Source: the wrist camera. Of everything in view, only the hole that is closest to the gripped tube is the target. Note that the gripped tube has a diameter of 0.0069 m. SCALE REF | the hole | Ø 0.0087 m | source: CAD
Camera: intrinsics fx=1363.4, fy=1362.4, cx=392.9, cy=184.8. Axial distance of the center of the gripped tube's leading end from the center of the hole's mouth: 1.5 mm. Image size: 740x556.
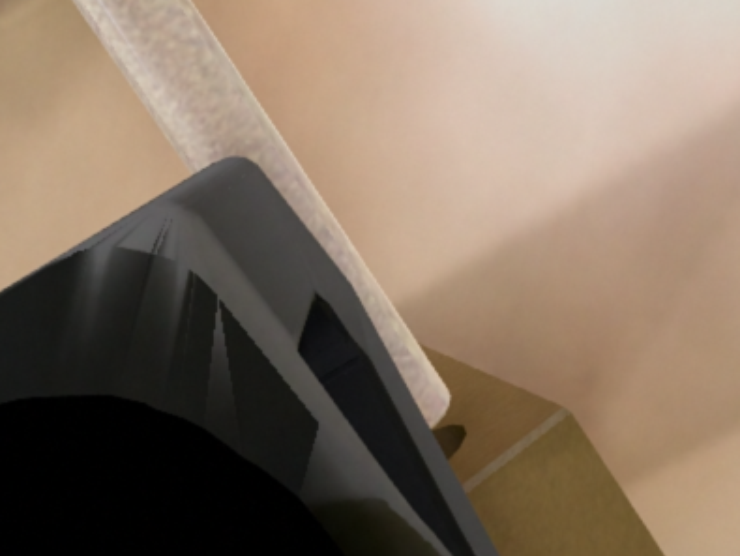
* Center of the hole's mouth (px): (417, 460)
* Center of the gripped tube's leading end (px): (415, 422)
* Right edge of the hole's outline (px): (465, 427)
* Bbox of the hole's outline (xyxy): [369, 424, 465, 497]
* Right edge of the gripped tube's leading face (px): (453, 396)
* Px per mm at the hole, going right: 13.5
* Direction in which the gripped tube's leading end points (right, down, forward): [0.53, 0.82, 0.23]
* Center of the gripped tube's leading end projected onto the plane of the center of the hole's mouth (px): (426, 437)
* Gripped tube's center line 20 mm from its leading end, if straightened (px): (270, 206)

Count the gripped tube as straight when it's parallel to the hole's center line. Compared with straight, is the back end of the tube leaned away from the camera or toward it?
Toward the camera

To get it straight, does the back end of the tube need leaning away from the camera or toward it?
Away from the camera

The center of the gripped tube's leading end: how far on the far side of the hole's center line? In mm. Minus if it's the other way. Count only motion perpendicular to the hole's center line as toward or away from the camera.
3.1

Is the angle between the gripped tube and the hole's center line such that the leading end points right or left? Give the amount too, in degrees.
0 deg
